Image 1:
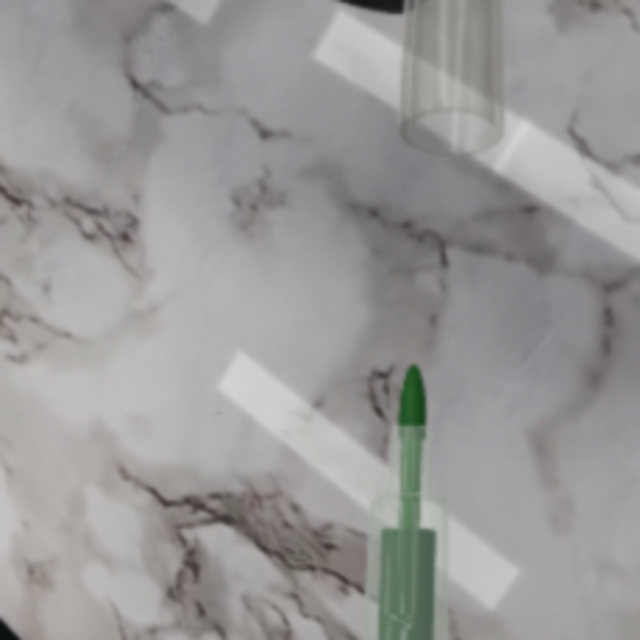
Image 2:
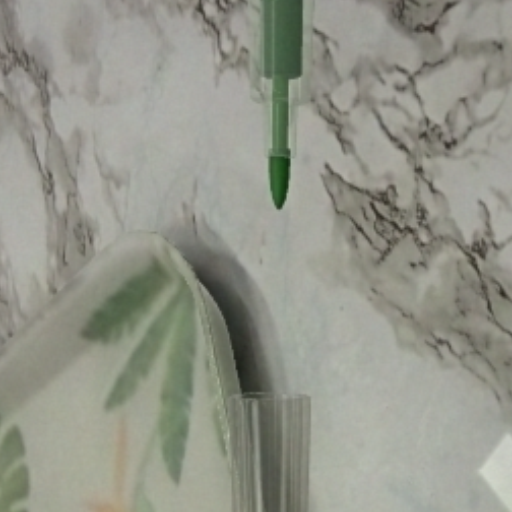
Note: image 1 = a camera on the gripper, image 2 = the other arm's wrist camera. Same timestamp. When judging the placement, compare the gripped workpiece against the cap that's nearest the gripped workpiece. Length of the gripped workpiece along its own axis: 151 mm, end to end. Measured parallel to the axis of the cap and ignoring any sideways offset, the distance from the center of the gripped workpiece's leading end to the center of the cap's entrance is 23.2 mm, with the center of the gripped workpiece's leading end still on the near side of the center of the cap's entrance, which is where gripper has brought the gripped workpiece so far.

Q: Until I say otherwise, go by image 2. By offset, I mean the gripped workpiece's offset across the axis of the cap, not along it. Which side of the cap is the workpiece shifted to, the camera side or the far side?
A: The camera side, 3 mm.
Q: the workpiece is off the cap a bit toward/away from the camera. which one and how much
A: toward, 3 mm
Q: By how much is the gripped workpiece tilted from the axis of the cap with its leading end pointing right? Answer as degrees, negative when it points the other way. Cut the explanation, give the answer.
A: -1
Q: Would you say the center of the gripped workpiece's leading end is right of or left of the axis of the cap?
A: Right
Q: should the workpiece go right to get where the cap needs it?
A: no
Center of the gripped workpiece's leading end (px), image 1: [414, 363]
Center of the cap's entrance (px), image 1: [451, 133]
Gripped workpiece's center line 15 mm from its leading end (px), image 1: [409, 519]
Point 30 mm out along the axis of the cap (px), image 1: [445, 434]
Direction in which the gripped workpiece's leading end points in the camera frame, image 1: [0.03, -0.99, 0.10]
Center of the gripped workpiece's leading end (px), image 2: [279, 210]
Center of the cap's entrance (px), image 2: [269, 396]
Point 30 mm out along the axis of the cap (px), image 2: [269, 156]
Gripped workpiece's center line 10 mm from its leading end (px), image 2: [280, 126]
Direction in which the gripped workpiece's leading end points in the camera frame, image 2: [-0.02, 0.99, 0.13]
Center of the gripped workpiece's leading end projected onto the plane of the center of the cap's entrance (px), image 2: [279, 398]
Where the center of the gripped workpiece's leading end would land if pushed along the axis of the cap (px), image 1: [419, 134]
